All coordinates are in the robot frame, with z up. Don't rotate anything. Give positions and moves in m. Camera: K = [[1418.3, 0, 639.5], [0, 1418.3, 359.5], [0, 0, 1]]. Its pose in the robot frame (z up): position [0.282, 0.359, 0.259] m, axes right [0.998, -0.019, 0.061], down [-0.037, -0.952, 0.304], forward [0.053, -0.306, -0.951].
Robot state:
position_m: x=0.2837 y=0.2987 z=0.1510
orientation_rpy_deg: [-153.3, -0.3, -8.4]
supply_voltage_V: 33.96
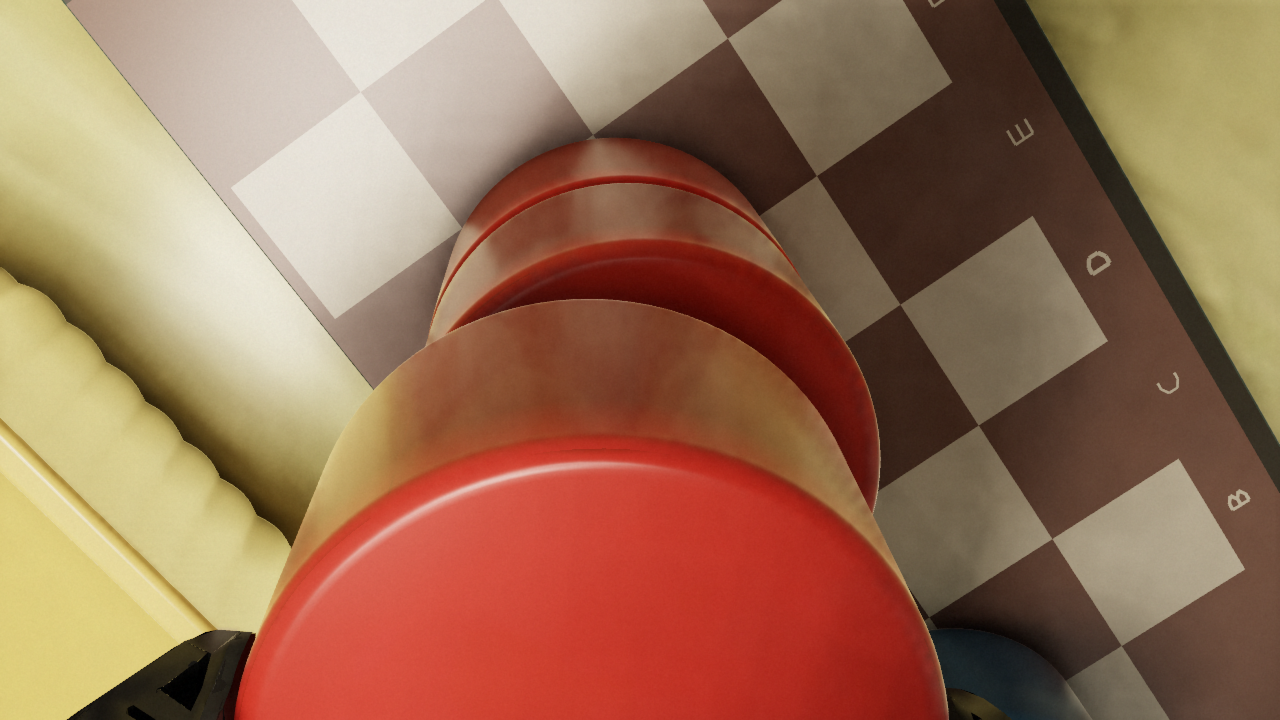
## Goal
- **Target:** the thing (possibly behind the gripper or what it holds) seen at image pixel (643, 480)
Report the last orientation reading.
[-153.3, -0.3, -8.4]
